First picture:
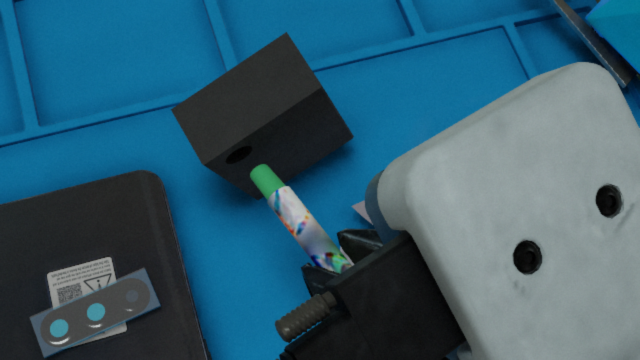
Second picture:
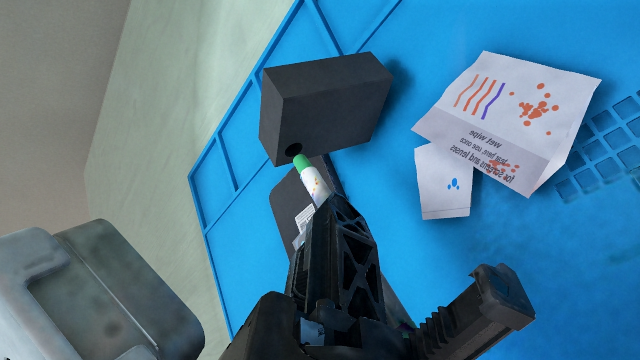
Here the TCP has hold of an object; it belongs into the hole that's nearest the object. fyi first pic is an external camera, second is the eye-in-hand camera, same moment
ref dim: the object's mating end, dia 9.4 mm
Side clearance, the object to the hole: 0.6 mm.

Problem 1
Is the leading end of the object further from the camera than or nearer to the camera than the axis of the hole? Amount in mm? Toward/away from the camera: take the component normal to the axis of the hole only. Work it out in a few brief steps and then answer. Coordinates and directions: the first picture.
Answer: The first picture: leading end at [257, 169], hole at [239, 155]
The second picture: leading end at [298, 158], hole at [293, 149]
Let g be the gap along the axis, d the offset away from the first picture's camera, and s the offset to the right in the first picture
s ≈ 2.9 mm
In the first picture it looks 7.6 mm out along the axis: 0.93 g + 0.37 d = 7.6
In the second picture it looks -0.1 mm across the axis (right is positive): 0.82 d + 0.57 s = -0.1
Solving: g = 9.0 mm, d = -2.1 mm
So: nearer, 2.1 mm
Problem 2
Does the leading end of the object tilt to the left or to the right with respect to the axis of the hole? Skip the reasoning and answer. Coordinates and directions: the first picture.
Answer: left
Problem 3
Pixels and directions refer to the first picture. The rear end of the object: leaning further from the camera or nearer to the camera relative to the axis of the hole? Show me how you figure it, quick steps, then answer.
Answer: Leading end at [257, 169]
30 mm back along its center line: [308, 235]
If it were straight, that would be at [301, 242]
The difference has a component of 1.7 px nearer to the camera
At about 0.73 px/mm, that's 1.7 / 0.73 = 2.3 mm
Its rear end leans asin(2.3 / 30) = 4° that way, so its leading end points further from the camera
So: nearer
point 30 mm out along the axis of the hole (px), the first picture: [281, 226]
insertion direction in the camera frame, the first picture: [-0.51, -0.81, 0.30]
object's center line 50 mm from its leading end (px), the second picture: [342, 230]
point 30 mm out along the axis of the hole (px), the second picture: [319, 191]
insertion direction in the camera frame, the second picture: [-0.46, -0.73, 0.50]
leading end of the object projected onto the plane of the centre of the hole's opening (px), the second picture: [291, 146]
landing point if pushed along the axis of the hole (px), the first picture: [245, 148]
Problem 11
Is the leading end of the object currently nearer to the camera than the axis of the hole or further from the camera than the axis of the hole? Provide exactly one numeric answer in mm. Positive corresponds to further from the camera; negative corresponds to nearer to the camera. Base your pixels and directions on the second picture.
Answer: -3.6
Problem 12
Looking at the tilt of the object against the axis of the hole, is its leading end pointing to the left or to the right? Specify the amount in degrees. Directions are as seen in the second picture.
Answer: 0 degrees
